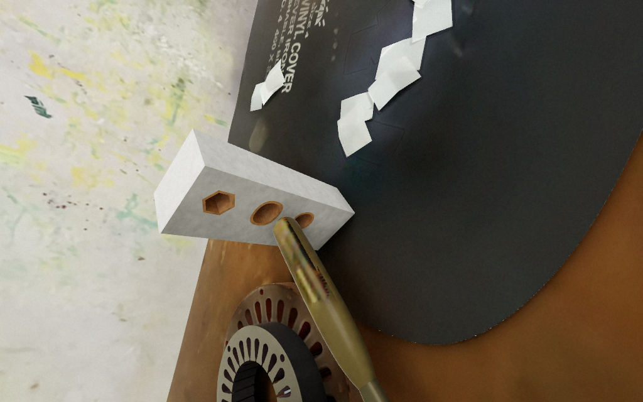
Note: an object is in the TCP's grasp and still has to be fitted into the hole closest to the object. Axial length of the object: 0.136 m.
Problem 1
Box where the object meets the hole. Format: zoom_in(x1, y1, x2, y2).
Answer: zoom_in(230, 190, 350, 310)
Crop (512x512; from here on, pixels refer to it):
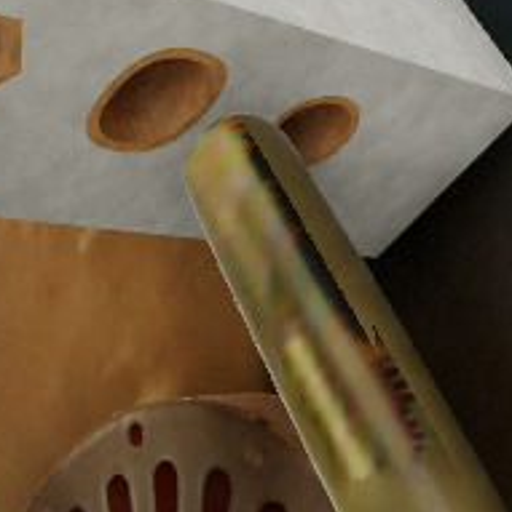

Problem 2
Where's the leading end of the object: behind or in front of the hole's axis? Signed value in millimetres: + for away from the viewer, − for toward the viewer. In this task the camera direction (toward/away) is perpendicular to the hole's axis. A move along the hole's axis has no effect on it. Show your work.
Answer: Leading end at (224, 138), hole at (157, 102)
Gap along the axis ≈ 6.5 mm
Pushed straight in, it lands at (203, 97)
Its miss has a component of 15.1 px away from the viewer
Scale that way ≈ 5.32 px/mm
Offset = 15.1 / 5.32 = 2.8 mm
Answer: 2.8
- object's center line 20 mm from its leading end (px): (298, 281)
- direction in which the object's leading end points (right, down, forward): [-0.46, -0.69, 0.56]
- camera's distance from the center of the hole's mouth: 13.1 cm
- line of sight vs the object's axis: 56 degrees
